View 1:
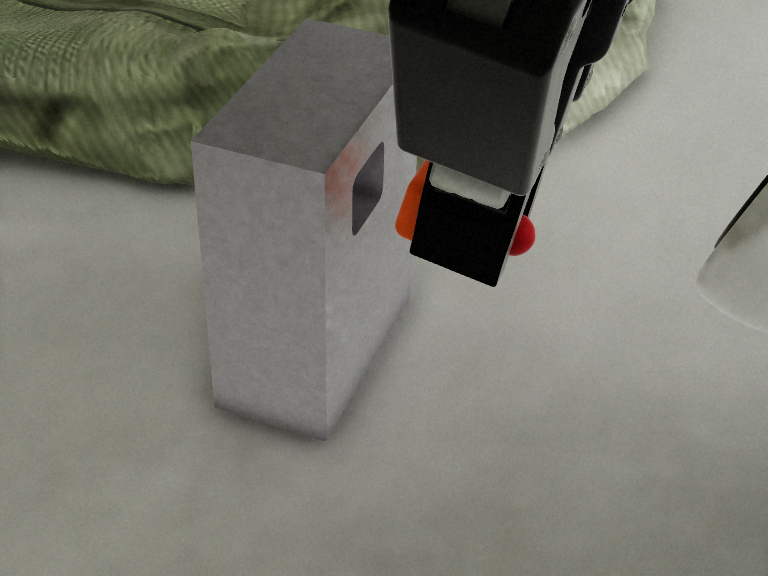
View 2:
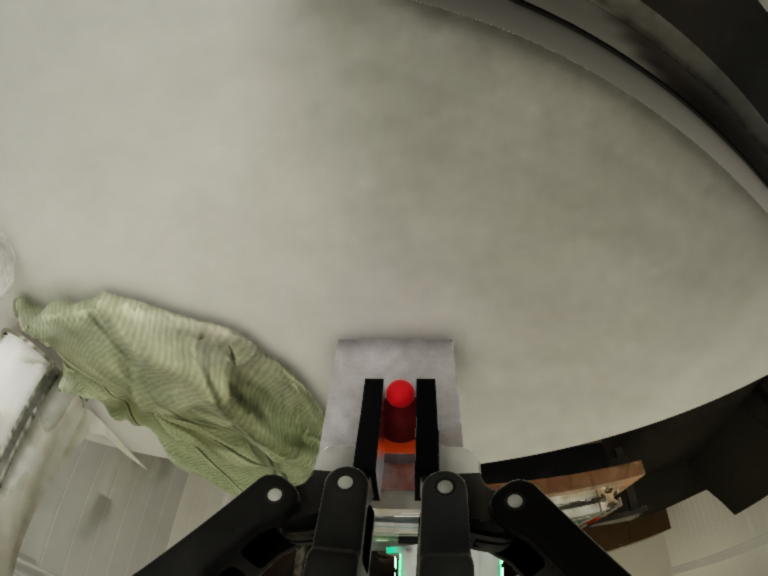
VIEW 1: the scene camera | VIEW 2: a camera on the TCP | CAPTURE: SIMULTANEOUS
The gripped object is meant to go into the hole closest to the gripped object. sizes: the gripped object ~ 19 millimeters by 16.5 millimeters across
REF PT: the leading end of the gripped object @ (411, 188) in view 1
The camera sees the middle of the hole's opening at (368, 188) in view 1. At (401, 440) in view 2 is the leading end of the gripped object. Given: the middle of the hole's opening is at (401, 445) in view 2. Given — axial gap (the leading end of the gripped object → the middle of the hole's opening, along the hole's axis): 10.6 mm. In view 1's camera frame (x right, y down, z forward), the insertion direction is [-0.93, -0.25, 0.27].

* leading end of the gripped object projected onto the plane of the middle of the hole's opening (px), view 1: (368, 177)
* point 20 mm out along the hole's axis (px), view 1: (448, 208)
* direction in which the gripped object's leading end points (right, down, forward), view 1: [-0.90, -0.42, 0.10]
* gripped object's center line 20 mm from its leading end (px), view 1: (490, 224)
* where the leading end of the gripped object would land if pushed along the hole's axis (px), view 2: (401, 450)
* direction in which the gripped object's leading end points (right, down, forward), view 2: [0.04, 0.90, 0.43]
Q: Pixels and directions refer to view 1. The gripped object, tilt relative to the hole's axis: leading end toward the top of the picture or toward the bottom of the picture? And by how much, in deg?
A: 10° up
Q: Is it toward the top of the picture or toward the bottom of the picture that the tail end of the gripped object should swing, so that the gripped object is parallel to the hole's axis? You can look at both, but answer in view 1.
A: up
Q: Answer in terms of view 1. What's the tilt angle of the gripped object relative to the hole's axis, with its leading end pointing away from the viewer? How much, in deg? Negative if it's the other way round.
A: -9
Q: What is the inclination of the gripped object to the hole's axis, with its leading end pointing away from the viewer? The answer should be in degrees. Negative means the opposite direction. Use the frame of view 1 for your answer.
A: -9
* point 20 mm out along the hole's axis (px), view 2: (401, 423)
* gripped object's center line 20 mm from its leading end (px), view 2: (400, 405)
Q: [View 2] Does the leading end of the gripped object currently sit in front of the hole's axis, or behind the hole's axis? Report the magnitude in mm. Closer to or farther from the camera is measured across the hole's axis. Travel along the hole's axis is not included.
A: 2.8 mm in front
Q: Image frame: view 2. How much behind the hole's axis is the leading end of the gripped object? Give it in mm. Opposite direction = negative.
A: -2.8
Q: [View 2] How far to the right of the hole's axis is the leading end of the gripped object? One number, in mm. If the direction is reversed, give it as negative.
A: -0.3
